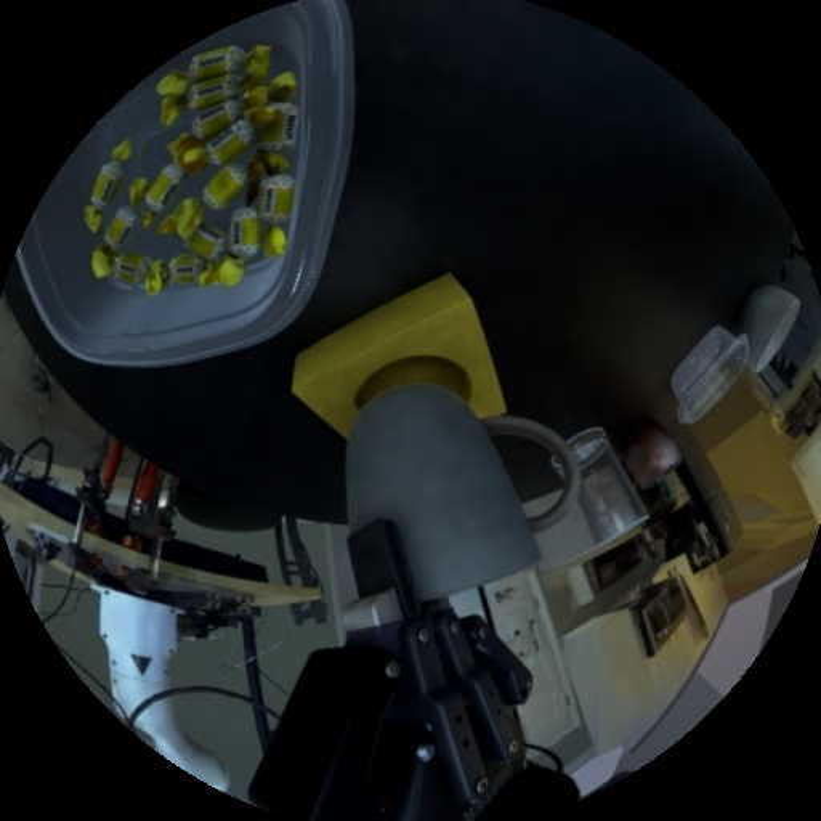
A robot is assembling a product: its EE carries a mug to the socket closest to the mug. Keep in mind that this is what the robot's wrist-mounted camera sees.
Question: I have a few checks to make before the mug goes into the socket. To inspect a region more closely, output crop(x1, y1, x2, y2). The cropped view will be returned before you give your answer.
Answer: crop(220, 260, 630, 670)
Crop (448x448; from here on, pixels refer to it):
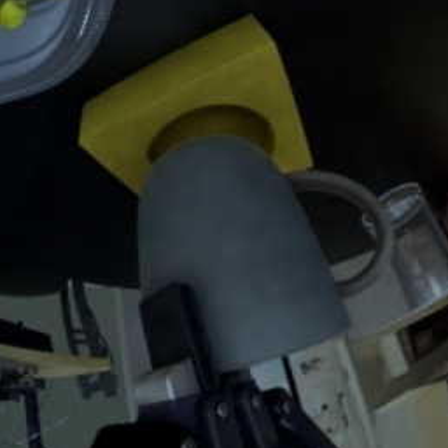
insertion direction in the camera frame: [-0.20, -0.74, 0.64]
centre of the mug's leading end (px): (205, 173)
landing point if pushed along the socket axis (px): (201, 158)

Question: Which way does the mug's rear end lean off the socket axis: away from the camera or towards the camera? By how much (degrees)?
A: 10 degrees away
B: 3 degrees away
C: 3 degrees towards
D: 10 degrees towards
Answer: B

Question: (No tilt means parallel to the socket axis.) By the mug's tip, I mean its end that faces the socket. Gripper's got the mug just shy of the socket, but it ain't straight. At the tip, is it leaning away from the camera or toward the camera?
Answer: Toward

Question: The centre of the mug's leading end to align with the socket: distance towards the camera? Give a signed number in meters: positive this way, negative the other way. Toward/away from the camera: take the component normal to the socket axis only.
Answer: -0.002
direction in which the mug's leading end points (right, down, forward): [-0.22, -0.77, 0.60]
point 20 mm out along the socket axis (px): (220, 183)
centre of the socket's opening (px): (212, 157)
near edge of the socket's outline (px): (200, 107)
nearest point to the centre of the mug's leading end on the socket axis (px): (217, 171)
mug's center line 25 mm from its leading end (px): (215, 210)
